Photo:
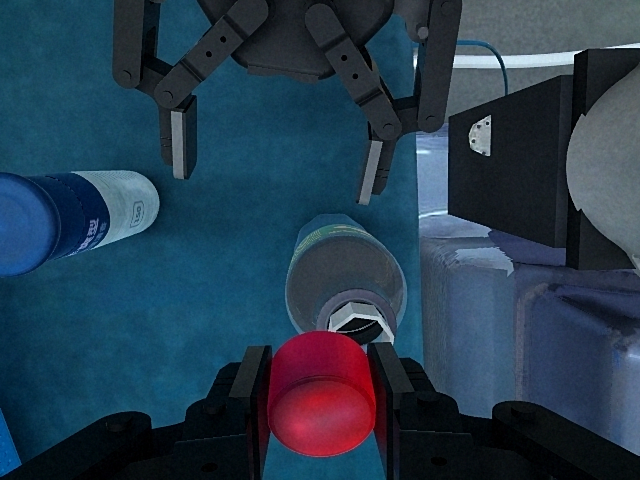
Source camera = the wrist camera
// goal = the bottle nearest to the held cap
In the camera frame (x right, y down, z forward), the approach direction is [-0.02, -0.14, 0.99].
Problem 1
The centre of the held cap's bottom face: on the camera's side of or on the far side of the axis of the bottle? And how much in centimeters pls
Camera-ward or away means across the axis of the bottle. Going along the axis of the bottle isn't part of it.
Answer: 0.62 cm to the camera's side

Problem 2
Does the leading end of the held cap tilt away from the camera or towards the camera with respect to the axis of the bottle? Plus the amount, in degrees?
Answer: 17° towards

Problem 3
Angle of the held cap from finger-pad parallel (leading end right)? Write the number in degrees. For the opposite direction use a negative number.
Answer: -1
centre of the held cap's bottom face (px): (320, 372)
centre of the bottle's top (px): (361, 345)
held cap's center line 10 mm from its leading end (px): (321, 395)
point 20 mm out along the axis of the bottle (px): (367, 365)
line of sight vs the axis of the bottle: 20°
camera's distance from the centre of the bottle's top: 19.3 cm
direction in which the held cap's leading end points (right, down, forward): [-0.03, -0.42, 0.91]
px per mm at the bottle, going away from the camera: 2.6
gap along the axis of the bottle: 3.32 cm
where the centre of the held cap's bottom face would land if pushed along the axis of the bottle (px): (317, 336)
